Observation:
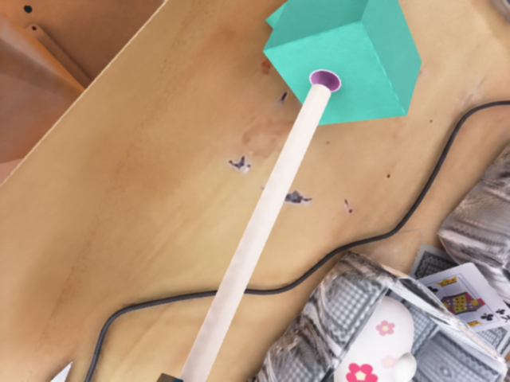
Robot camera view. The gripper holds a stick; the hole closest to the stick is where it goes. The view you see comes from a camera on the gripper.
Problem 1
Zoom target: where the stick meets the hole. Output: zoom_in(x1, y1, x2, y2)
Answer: zoom_in(280, 40, 390, 150)
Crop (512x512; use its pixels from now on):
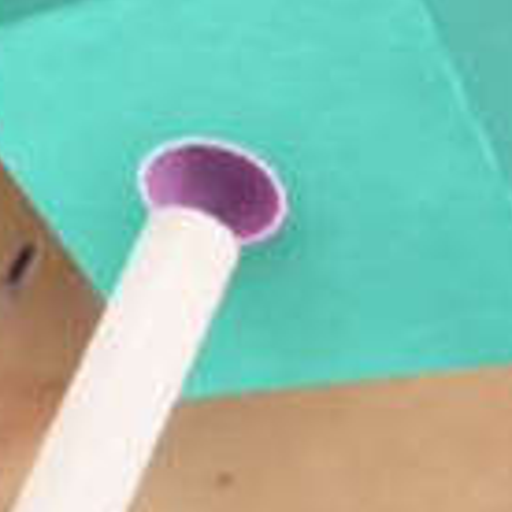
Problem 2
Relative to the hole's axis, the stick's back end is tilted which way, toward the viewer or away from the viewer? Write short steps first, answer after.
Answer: If it were straight, the stick would be seen about 51° from end-on
It's seen about 57° from end-on
Its back end leans 57 - 51 = 6° away from the viewer, so its leading end points toward the viewer
=> Away
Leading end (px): (192, 237)
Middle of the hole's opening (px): (211, 193)
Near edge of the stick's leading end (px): (203, 209)
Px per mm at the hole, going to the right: 9.0
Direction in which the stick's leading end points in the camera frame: [0.39, -0.88, 0.27]
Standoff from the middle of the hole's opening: 6.9 mm
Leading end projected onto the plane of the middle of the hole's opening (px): (211, 189)
